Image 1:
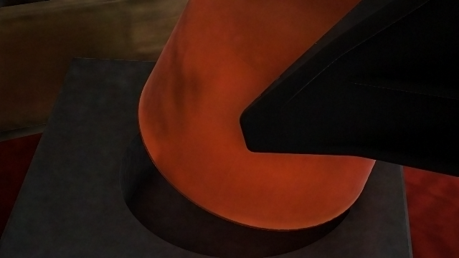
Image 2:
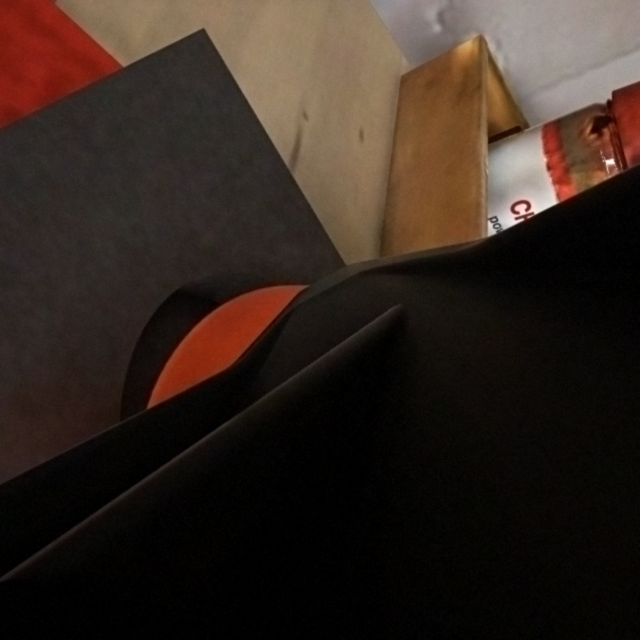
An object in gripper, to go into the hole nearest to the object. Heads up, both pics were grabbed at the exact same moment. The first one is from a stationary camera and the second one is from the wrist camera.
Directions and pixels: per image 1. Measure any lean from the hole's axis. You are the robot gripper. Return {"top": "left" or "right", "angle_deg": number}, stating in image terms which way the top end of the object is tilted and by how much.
{"top": "right", "angle_deg": 15}
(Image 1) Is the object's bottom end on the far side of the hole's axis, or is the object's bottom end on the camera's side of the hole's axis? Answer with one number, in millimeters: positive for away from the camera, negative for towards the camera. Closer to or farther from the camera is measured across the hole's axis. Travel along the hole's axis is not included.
4.6
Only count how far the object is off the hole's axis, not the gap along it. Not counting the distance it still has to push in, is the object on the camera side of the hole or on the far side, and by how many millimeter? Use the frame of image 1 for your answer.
On the far side, 4.6 mm.
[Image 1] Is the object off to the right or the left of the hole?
It's off to the right.
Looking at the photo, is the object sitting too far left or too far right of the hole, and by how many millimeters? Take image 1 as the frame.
Too far right, 4.9 mm
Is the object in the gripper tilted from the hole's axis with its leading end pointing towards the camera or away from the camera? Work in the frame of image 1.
Away
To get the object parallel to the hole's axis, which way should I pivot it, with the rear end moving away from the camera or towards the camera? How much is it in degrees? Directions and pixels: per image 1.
9 degrees away
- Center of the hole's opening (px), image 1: [239, 169]
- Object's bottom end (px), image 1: [255, 131]
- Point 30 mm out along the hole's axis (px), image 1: [240, 92]
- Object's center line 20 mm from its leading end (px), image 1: [275, 87]
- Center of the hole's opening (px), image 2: [262, 426]
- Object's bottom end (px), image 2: [304, 451]
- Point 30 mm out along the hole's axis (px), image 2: [371, 410]
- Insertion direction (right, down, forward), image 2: [-0.79, 0.21, 0.58]
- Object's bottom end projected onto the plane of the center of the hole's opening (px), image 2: [264, 456]
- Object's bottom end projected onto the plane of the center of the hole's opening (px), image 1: [254, 160]
